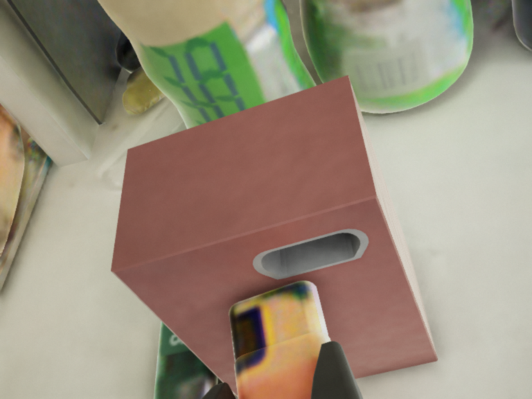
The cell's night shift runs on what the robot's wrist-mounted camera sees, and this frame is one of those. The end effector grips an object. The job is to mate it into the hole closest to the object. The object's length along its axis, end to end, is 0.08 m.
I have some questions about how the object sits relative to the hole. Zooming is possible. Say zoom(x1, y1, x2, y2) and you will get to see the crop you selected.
zoom(100, 99, 400, 399)
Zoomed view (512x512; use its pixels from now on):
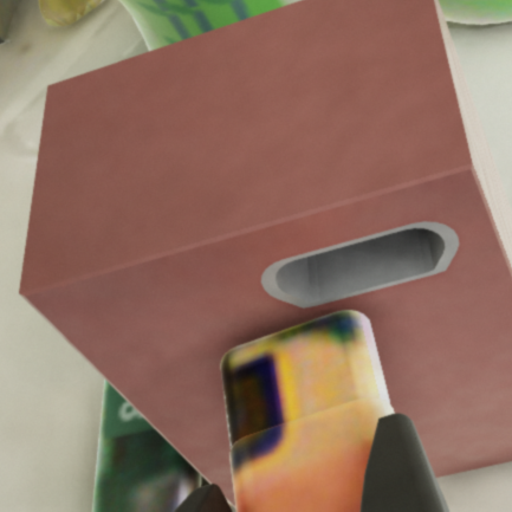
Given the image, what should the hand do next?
Swing the object's rear end 5 deg left, pivoting on its leading end. Shift the object 0.0099 m right and 0.0124 m towards the camera. Then push it straight in.
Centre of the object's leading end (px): x=295, y=342
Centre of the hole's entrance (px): x=360, y=266
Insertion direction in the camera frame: [-0.05, -0.74, 0.67]
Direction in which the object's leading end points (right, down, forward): [-0.15, -0.72, 0.68]
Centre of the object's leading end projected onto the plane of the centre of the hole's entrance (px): x=294, y=325
